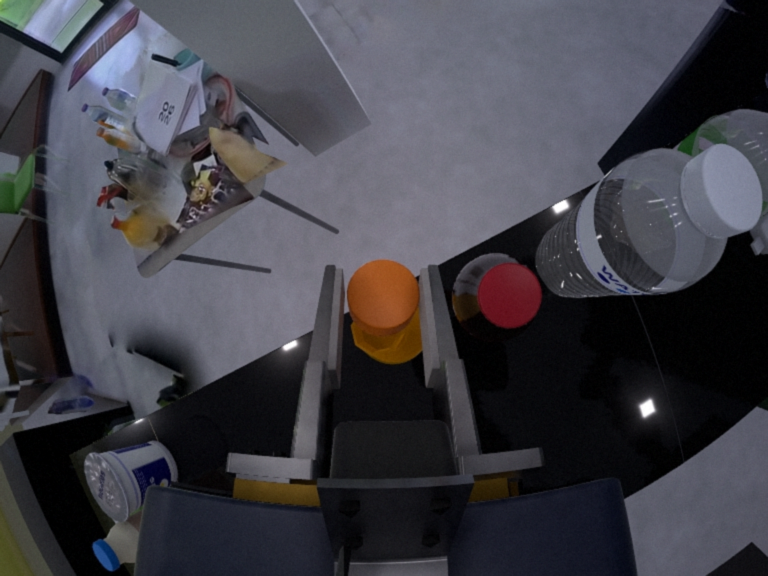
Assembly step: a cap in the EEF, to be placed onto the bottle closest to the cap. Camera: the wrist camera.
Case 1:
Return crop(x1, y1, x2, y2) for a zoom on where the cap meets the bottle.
crop(300, 230, 460, 390)
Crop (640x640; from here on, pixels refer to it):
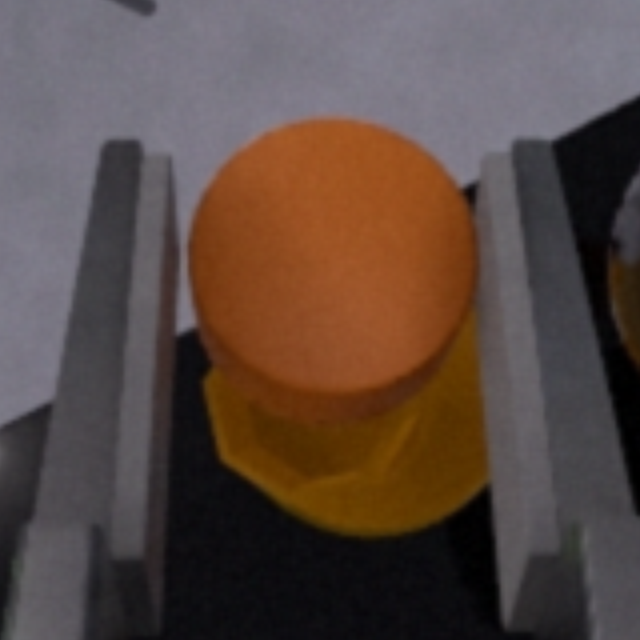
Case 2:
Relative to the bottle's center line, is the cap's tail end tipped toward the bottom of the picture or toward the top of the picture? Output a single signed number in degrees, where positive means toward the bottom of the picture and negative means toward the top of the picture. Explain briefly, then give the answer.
Leading end at [328, 293]
10 mm back along its center line: [331, 270]
If it were straight, that would be at [307, 293]
The difference has a component of 23.2 px toward the top of the picture
At about 8.85 px/mm, that's 23.2 / 8.85 = 2.6 mm
Its tail end leans asin(2.6 / 10) = 15° that way, so its leading end points toward the bottom of the picture
Answer: -15
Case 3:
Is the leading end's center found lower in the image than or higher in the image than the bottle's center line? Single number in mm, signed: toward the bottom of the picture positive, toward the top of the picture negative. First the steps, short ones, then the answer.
Leading end at [328, 293], bottle at [302, 401]
Gap along the axis ≈ 11.3 mm
Pushed straight on, it lands at [349, 292]
Its miss has a component of 109.1 px toward the top of the picture
Scale that way ≈ 7.82 px/mm
Offset = 109.1 / 7.82 = 14.0 mm
Answer: -14.0
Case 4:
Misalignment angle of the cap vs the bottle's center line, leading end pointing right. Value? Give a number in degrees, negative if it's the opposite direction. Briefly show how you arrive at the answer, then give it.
Leading end at [328, 293]
10 mm back along its center line: [331, 270]
If it were straight, that would be at [307, 293]
The difference has a component of 22.9 px right
At about 8.59 px/mm, that's 22.9 / 8.59 = 2.7 mm
Its tail end leans asin(2.7 / 10) = 16° that way, so its leading end points left
Answer: -16
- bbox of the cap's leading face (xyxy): [193, 166, 461, 425]
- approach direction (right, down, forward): [0.23, 0.04, 0.97]
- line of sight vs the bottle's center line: 15 deg
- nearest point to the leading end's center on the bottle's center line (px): [278, 408]
